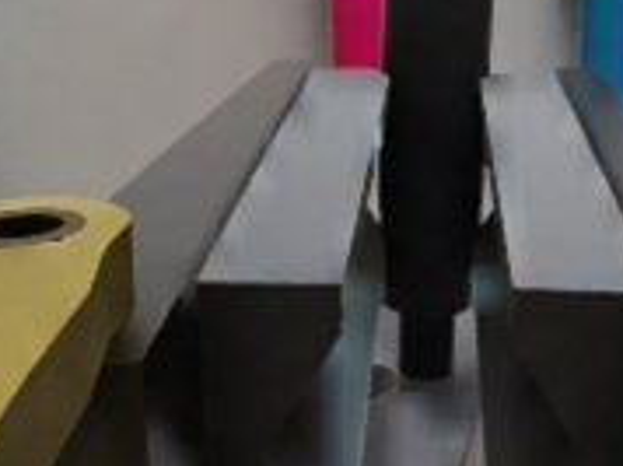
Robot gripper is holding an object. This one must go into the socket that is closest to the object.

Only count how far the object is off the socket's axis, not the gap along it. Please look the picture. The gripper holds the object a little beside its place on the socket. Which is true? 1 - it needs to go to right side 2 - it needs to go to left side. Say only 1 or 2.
2
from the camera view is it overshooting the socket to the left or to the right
to the right
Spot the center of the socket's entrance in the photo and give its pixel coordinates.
[341, 383]
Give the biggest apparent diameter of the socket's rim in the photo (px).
115
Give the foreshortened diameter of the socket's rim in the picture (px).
43
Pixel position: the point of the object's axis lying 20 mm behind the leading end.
[431, 186]
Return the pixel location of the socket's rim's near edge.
[341, 405]
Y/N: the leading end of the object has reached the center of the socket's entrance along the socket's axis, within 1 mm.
Yes
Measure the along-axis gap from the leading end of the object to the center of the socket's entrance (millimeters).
0.8
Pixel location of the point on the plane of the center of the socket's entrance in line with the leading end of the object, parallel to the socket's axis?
[426, 377]
